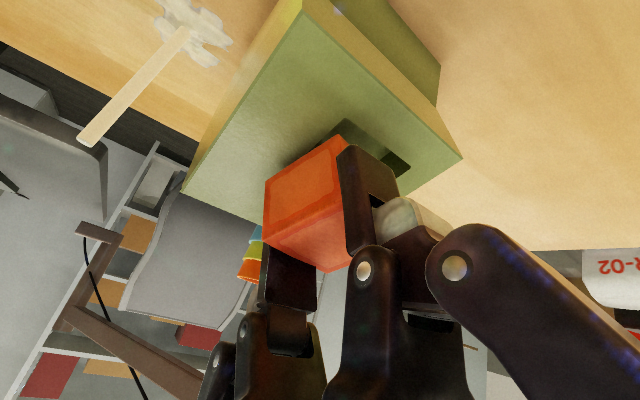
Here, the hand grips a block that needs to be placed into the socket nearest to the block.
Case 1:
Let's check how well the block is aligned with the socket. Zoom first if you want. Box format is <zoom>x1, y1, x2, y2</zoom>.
<zoom>170, 40, 440, 310</zoom>
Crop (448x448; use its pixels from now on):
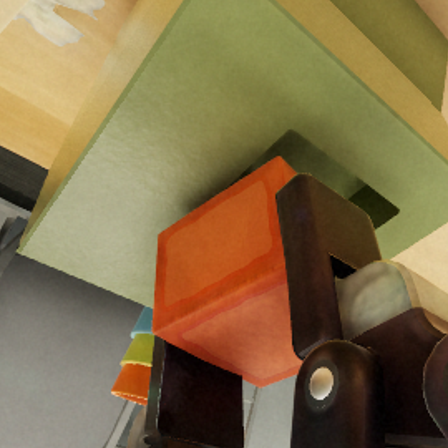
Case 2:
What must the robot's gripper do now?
Tilt the block's rear end 3 degrees closer to the camera, pivoting on its leading end. Roll it 10 degrees counterclockwise, as seen from its rear end. Shift the block 7.6 mm right. Then push it straight in.
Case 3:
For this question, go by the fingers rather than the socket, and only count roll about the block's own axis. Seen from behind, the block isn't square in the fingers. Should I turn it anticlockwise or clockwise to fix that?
anticlockwise
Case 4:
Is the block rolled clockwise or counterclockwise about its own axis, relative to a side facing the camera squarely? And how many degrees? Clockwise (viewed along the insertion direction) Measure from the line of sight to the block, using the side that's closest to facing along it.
35 degrees counterclockwise
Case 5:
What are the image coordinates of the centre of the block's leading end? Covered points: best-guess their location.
[263, 236]
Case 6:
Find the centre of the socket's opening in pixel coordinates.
[292, 219]
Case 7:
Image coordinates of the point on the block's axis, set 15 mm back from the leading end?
[268, 285]
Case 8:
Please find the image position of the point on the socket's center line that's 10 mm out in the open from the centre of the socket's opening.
[296, 248]
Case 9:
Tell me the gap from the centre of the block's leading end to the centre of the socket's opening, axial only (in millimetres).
5.4
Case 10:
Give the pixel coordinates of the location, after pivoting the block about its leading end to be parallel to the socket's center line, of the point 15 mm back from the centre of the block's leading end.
[266, 283]
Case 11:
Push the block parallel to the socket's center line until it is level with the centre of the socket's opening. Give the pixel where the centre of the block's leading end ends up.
[262, 222]
